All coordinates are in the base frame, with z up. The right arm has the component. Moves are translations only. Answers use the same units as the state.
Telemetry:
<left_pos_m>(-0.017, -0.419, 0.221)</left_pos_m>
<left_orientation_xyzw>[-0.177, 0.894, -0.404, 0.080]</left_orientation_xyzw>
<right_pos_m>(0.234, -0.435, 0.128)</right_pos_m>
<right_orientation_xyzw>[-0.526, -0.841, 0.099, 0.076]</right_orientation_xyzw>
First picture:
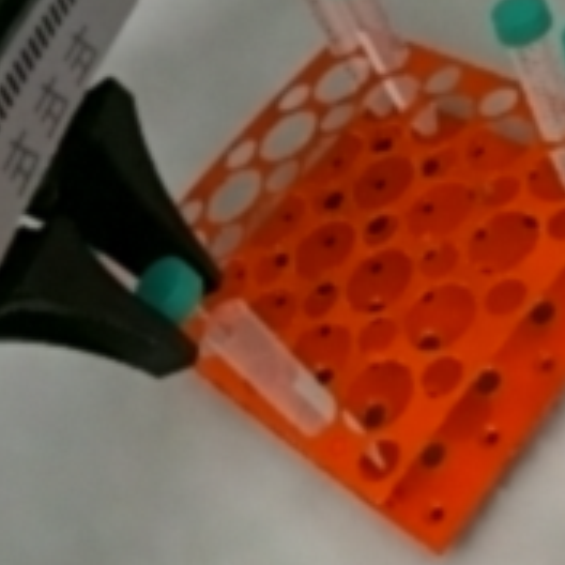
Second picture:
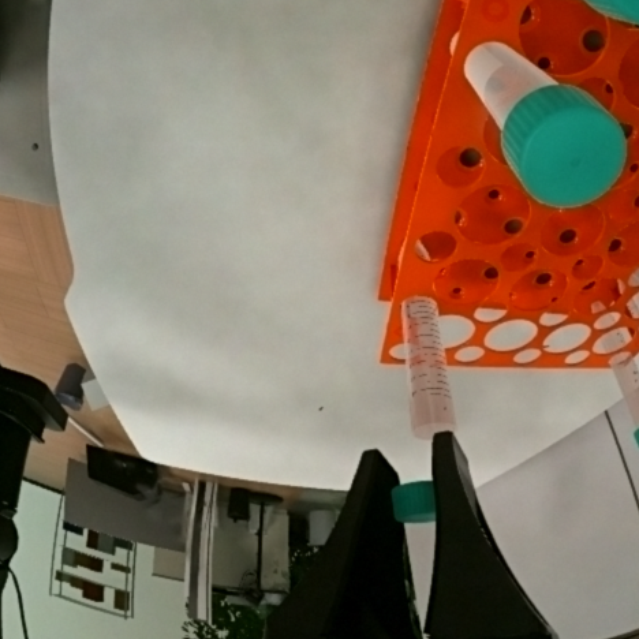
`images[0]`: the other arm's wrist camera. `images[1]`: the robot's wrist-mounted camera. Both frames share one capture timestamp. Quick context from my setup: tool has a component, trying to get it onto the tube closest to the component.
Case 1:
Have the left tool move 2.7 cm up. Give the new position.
(-0.017, -0.419, 0.248)
